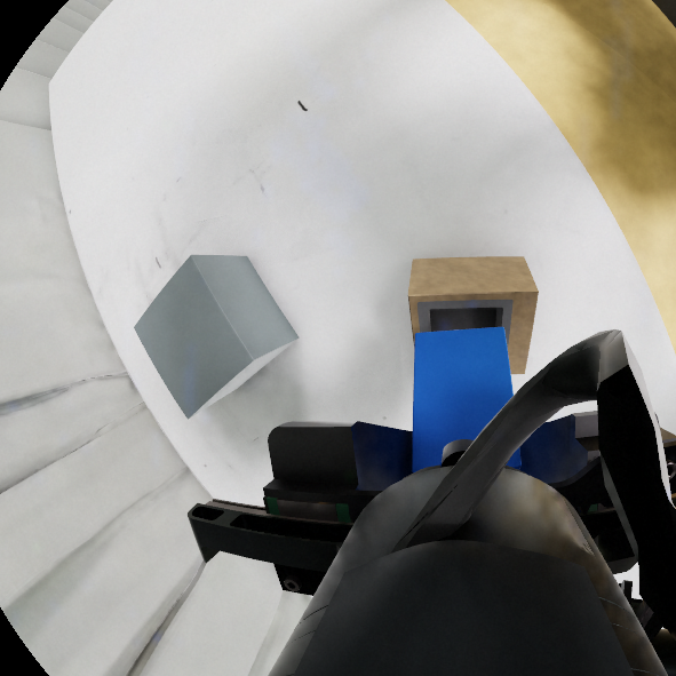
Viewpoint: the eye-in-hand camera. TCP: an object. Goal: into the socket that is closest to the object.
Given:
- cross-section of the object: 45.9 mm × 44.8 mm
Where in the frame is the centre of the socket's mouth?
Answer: [465, 337]
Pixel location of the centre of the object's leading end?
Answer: [461, 354]
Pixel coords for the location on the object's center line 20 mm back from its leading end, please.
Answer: [463, 386]
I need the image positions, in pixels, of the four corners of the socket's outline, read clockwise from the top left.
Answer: [426, 309], [503, 307], [498, 362], [431, 364]
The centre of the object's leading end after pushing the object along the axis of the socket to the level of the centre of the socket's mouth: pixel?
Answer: [459, 321]
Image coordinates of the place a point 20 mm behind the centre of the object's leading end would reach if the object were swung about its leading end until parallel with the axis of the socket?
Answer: [463, 381]
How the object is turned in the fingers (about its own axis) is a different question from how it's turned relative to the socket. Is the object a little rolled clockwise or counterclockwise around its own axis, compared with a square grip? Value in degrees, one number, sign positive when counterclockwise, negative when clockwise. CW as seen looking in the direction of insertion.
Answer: 1
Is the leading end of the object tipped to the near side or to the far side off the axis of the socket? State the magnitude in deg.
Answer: 14° to the near side
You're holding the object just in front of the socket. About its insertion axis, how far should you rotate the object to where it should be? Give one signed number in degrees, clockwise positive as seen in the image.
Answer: +4°
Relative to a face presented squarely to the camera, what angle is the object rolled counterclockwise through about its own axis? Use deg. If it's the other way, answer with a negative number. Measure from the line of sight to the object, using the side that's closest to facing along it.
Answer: 1
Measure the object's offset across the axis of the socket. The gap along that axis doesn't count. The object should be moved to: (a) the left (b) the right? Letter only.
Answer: b
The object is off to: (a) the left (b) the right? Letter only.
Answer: a
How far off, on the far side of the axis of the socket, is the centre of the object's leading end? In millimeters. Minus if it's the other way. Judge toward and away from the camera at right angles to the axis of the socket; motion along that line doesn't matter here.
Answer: -14
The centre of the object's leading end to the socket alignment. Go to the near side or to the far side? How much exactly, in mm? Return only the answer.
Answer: 14 mm to the far side
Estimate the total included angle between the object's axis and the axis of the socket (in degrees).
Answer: 14
